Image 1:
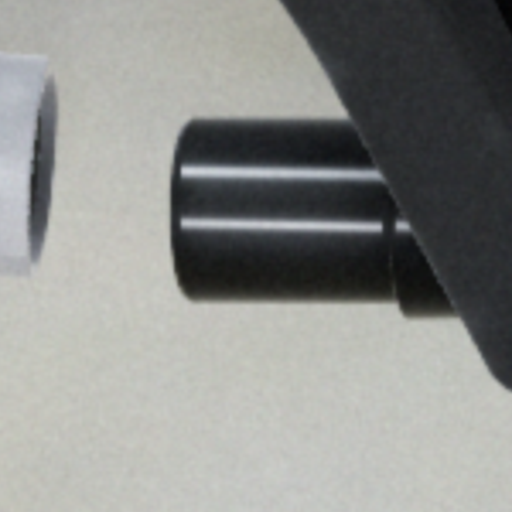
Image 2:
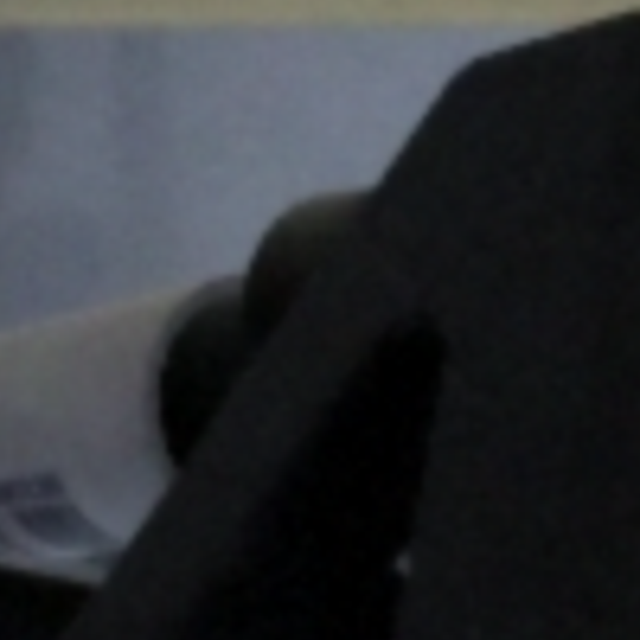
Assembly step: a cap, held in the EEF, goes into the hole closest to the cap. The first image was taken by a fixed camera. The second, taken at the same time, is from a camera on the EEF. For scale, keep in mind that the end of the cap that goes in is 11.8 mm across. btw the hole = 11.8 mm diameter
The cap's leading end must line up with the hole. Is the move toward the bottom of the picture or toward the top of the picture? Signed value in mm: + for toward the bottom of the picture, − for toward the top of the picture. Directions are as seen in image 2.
4.2

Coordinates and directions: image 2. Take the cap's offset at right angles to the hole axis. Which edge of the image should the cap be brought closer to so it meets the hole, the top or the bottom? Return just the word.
bottom

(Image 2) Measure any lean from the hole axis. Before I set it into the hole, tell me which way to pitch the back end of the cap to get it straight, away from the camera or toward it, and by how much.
Away from the camera by 3°

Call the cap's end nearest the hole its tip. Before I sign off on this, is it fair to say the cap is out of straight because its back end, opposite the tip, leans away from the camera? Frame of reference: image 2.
No

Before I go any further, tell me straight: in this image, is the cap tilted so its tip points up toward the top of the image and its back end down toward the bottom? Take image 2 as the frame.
Yes
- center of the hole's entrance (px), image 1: (43, 168)
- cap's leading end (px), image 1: (184, 210)
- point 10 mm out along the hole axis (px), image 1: (200, 183)
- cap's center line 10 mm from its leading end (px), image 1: (341, 210)
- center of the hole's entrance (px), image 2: (257, 402)
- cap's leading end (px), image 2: (335, 306)
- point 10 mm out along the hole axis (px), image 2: (357, 385)
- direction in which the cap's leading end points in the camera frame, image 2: [-0.55, 0.20, 0.81]
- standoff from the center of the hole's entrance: 8.7 mm
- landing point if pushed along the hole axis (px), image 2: (249, 325)
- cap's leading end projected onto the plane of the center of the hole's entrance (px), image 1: (47, 197)

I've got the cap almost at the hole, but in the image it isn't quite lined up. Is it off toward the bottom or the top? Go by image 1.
bottom
